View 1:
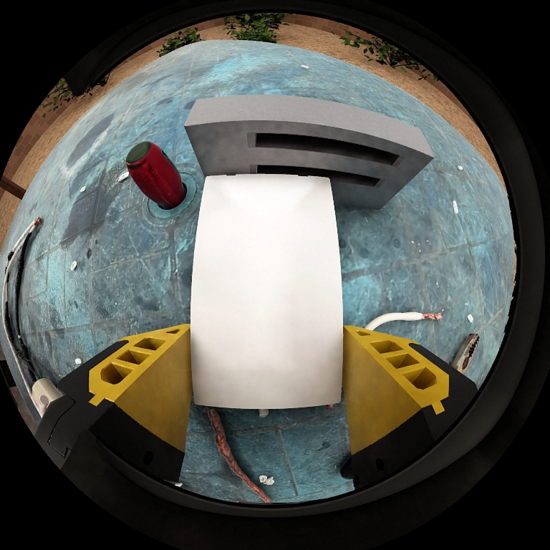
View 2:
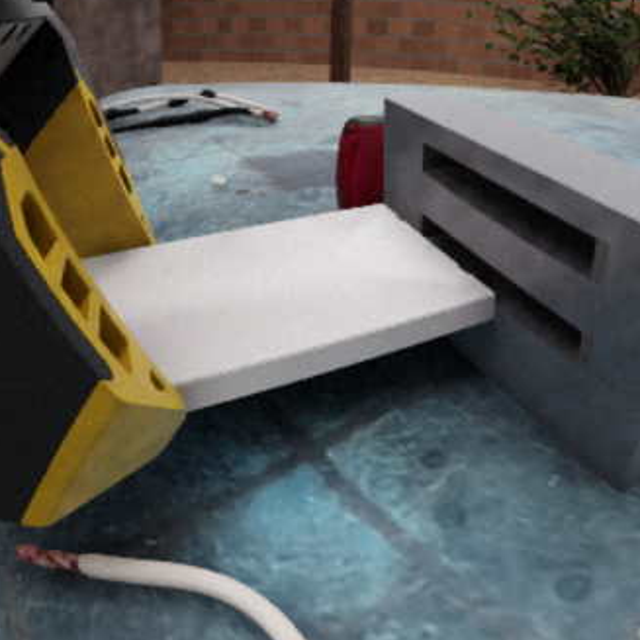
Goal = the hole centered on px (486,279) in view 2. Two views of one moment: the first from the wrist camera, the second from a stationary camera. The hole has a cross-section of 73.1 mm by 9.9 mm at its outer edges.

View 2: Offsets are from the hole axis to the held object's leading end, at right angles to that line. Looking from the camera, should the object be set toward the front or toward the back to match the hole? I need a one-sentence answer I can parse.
It should be set toward the front.

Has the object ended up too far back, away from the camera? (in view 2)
Yes

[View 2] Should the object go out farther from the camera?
No

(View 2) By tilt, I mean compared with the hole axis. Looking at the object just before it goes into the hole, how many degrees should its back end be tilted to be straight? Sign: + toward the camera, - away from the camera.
-2°

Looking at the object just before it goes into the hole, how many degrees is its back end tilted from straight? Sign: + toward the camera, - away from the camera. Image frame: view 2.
+2°

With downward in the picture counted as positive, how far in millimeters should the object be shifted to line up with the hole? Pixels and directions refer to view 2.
+11.7 mm
